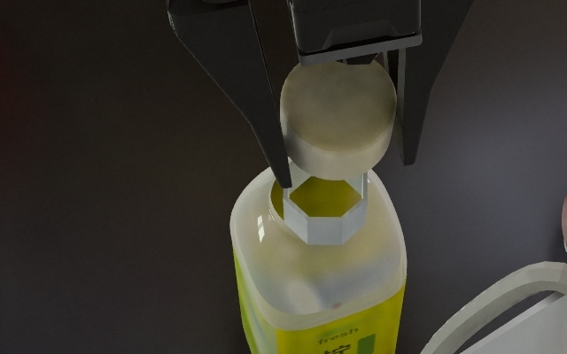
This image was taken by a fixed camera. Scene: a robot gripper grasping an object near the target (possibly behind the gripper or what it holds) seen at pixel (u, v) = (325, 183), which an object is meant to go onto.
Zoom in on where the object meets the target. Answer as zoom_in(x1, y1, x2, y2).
zoom_in(220, 60, 430, 270)
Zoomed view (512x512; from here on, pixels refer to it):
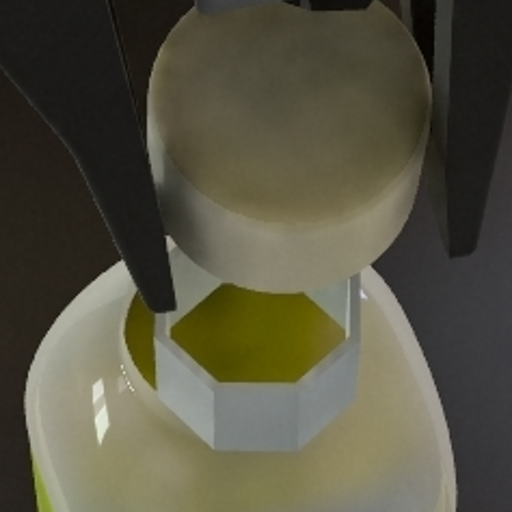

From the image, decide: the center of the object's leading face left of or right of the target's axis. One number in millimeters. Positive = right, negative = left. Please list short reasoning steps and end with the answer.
Lower end at (283, 165), target at (257, 300)
Gap along the axis ≈ 24.4 mm
Pushed straight on, it lands at (281, 260)
Its miss has a component of 24.5 px right
Scale that way ≈ 7.7 px/mm
Offset = 24.5 / 7.7 = 3.2 mm
Answer: +3.2

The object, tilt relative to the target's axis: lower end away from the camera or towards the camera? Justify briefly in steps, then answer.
Lower end at (283, 165)
20 mm back along its center line: (289, 97)
If it were straight, that would be at (284, 79)
The difference has a component of 17.5 px towards the camera
At about 7.21 px/mm, that's 17.5 / 7.21 = 2.4 mm
Its top leans asin(2.4 / 20) = 7° that way, so its lower end points away from the camera
Answer: away

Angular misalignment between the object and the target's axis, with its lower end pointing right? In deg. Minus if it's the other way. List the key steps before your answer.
Lower end at (283, 165)
20 mm back along its center line: (289, 97)
If it were straight, that would be at (284, 79)
The difference has a component of 4.7 px right
At about 8.48 px/mm, that's 4.7 / 8.48 = 0.6 mm
Its top leans asin(0.6 / 20) = 2° that way, so its lower end points left
Answer: -2

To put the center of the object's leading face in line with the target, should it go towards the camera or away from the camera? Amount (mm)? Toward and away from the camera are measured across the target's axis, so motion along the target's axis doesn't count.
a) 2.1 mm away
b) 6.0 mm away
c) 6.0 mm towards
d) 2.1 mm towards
c

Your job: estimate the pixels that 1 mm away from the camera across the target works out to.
6.8
